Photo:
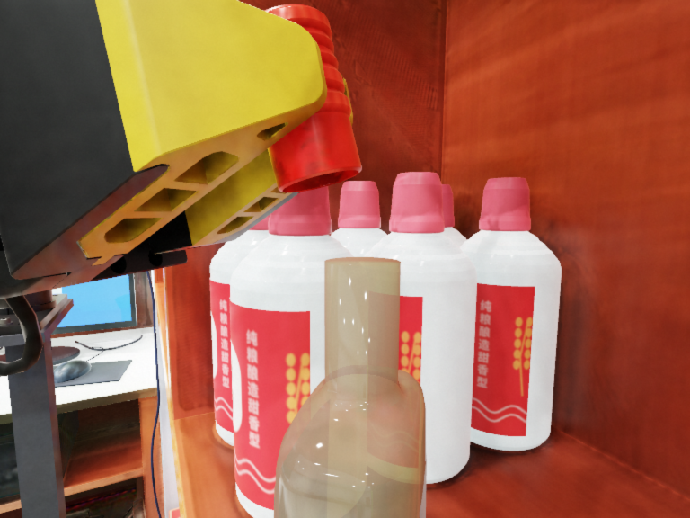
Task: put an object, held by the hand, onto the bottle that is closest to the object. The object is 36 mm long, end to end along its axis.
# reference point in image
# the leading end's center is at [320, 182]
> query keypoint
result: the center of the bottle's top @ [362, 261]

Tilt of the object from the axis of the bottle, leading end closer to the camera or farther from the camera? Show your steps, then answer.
If it were straight, the object would be seen about 94° from end-on
It's seen about 99° from end-on
Its top leans 99 - 94 = 5° farther from the camera, so its leading end points closer to the camera
Answer: closer
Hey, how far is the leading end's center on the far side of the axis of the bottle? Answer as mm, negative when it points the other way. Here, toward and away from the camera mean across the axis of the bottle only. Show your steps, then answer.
Leading end at [320, 182], bottle at [362, 261]
Gap along the axis ≈ 19.0 mm
Pushed straight on, it lands at [321, 260]
Its miss has a component of 1.0 px farther from the camera
Scale that way ≈ 0.5 px/mm
Offset = 1.0 / 0.5 = 2.0 mm
Answer: 2.0
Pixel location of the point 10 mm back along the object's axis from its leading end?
[310, 141]
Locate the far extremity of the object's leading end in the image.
[323, 187]
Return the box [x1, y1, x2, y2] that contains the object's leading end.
[279, 169, 362, 193]
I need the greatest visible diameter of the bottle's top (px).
76
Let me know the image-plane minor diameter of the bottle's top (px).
10
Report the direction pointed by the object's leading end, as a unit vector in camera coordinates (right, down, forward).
[0.25, 0.97, 0.05]
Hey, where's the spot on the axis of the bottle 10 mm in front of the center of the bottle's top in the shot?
[362, 219]
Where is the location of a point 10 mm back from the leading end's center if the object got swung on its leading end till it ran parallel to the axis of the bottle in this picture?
[320, 139]
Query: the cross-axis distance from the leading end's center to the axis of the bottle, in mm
10.3
